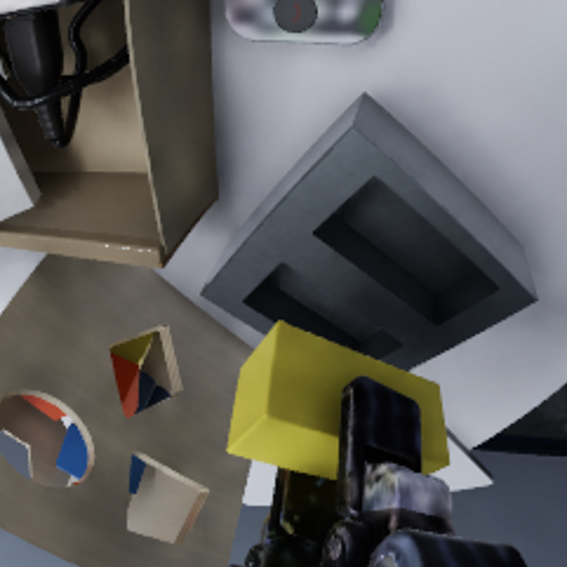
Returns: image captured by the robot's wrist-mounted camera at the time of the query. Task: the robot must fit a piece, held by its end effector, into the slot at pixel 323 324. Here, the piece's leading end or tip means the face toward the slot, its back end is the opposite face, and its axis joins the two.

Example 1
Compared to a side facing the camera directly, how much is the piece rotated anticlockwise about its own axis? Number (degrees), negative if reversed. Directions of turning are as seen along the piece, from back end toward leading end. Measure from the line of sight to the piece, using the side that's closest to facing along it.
-32
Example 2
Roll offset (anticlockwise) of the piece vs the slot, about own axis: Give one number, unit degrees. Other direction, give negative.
7
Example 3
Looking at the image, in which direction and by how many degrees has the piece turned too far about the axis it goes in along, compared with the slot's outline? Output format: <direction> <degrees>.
counterclockwise 7
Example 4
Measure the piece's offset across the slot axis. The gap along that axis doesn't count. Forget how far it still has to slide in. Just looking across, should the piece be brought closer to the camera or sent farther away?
farther away
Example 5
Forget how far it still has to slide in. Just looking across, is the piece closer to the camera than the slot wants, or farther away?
closer
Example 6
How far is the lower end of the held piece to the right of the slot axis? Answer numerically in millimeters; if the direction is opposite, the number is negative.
10
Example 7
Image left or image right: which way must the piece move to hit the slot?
Image left
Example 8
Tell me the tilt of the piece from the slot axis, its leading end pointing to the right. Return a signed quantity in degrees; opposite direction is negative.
-7
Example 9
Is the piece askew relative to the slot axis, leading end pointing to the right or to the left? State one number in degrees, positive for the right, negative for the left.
-7
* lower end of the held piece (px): [342, 376]
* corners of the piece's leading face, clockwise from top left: [278, 318], [440, 382], [388, 417], [240, 367]
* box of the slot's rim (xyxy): [241, 261, 405, 372]
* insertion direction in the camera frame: [0.10, -0.71, 0.70]
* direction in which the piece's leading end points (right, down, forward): [-0.02, -0.72, 0.69]
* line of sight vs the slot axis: 50°
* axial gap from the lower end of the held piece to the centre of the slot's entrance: 31 mm
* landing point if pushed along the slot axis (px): [354, 305]
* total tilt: 7°
